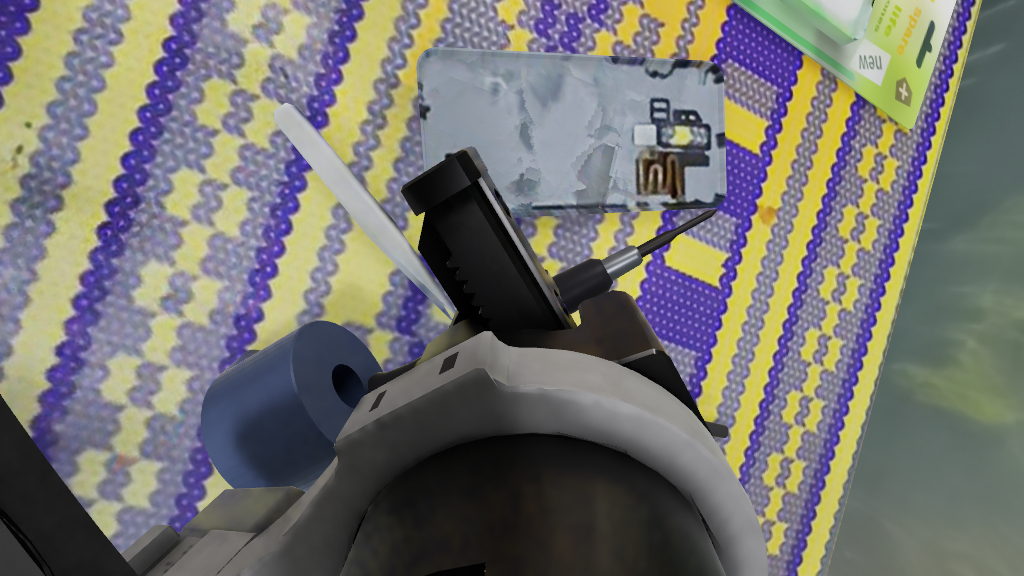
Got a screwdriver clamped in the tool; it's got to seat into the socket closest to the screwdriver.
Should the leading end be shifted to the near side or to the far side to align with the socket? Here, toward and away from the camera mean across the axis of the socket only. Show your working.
Leading end at (380, 395), socket at (349, 385)
Gap along the axis ≈ 3.0 mm
Pushed straight in, it lands at (373, 399)
Its miss has a component of 15.8 px to the far side
Scale that way ≈ 1.59 px/mm
Offset = 15.8 / 1.59 = 9.9 mm
=> near side
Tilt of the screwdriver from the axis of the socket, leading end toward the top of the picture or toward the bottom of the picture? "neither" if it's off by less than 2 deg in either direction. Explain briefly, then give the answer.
Leading end at (380, 395)
50 mm back along its center line: (499, 329)
If it were straight, that would be at (499, 332)
The difference has a component of 1.8 px toward the top of the picture
At about 2.95 px/mm, that's 1.8 / 2.95 = 0.6 mm
Its back end leans asin(0.6 / 50) = 1° that way, so its leading end points toward the bottom of the picture
=> neither
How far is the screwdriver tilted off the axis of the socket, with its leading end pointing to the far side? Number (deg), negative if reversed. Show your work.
Leading end at (380, 395)
50 mm back along its center line: (499, 329)
If it were straight, that would be at (499, 332)
The difference has a component of 1.4 px to the far side
At about 0.79 px/mm, that's 1.4 / 0.79 = 1.8 mm
Its back end leans asin(1.8 / 50) = 2° that way, so its leading end points to the near side
=> -2
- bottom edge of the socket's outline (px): (360, 407)
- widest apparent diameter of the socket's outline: 48 px
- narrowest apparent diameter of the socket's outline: 28 px
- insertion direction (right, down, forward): [-0.86, 0.47, 0.21]
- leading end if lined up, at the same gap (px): (356, 382)
